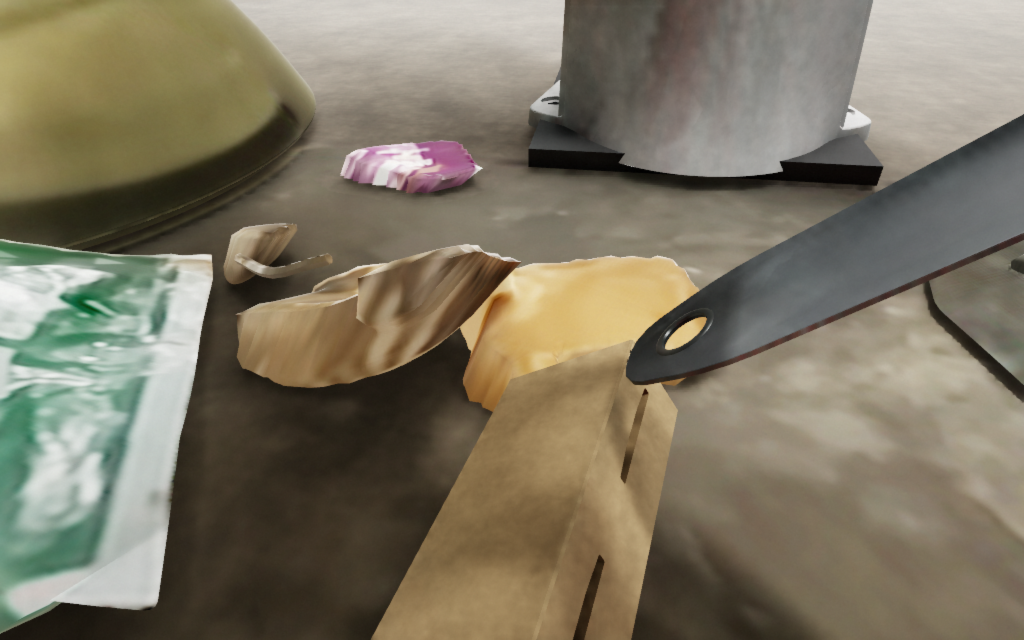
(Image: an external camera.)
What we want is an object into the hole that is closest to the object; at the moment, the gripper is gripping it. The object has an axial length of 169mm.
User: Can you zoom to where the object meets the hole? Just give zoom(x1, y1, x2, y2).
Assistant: zoom(404, 20, 1024, 640)
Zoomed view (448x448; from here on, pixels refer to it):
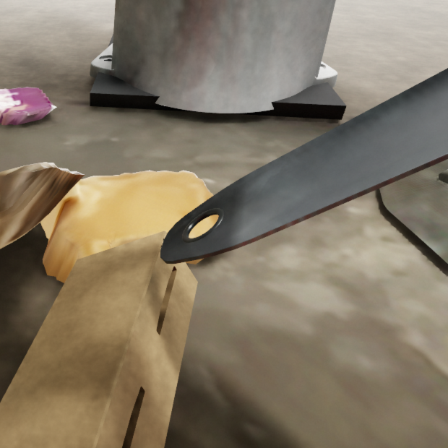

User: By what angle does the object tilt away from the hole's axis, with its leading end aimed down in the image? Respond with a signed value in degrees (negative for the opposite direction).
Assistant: 7

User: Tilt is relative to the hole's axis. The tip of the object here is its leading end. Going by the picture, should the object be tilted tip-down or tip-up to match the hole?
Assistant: tip-up

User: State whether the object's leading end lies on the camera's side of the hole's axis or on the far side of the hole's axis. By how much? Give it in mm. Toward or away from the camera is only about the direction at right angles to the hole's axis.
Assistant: Camera's side, 5.3 mm

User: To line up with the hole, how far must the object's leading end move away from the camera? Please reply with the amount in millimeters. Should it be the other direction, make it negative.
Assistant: 5.3

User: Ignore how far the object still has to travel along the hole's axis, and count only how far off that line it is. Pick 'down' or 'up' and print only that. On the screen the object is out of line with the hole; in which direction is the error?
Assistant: up

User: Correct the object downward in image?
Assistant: Yes

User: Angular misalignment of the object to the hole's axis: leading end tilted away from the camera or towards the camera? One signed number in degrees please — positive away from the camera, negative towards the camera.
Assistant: 4

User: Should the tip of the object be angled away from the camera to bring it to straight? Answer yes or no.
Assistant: no
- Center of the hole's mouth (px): (166, 297)
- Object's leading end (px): (162, 246)
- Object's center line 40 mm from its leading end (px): (343, 159)
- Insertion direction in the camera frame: [-0.77, 0.31, 0.56]
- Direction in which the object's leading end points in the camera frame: [-0.68, 0.42, 0.59]

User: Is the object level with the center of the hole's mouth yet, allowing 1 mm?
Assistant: No
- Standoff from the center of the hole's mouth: 5.3 mm
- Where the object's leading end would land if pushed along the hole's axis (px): (143, 252)
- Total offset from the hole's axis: 12.6 mm
